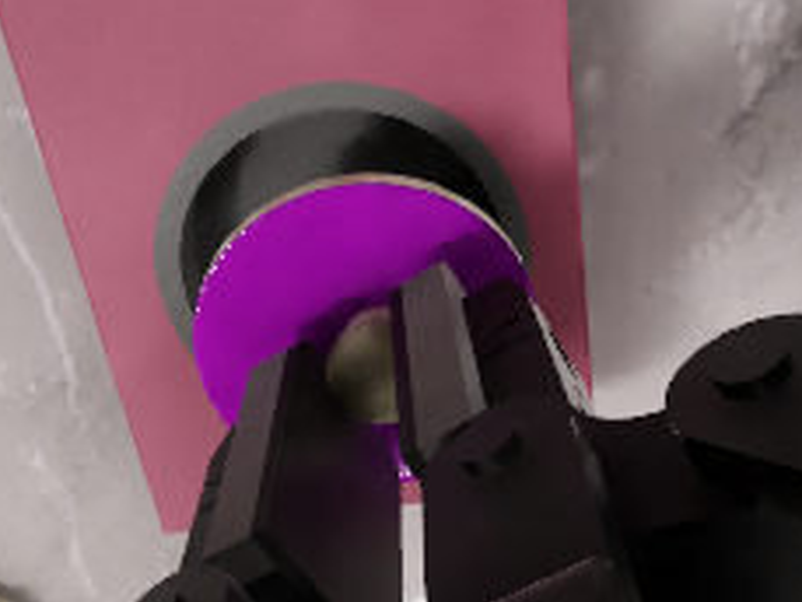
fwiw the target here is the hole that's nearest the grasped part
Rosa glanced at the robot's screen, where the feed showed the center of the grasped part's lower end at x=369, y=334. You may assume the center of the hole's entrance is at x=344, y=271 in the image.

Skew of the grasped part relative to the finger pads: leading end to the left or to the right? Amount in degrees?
0°

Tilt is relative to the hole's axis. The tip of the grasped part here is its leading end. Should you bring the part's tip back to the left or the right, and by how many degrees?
The right, 3°

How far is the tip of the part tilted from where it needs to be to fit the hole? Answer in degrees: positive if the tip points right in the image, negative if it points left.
-3°

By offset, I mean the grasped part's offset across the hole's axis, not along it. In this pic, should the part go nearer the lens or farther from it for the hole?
Nearer

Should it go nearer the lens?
Yes

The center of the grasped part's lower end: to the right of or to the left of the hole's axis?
right

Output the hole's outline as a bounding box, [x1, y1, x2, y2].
[180, 108, 506, 411]

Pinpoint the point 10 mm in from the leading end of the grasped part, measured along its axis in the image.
x=370, y=375

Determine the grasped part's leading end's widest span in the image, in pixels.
339

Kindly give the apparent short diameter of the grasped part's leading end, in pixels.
297

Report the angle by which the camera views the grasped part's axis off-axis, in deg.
29

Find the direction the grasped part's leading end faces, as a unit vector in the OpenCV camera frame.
[-0.07, -0.50, 0.86]

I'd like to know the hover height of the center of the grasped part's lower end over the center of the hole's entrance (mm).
10.4

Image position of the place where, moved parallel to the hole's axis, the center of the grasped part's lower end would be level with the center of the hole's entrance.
x=371, y=299

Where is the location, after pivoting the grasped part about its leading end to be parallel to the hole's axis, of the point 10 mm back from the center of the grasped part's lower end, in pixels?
x=366, y=372

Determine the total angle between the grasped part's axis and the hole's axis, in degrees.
4
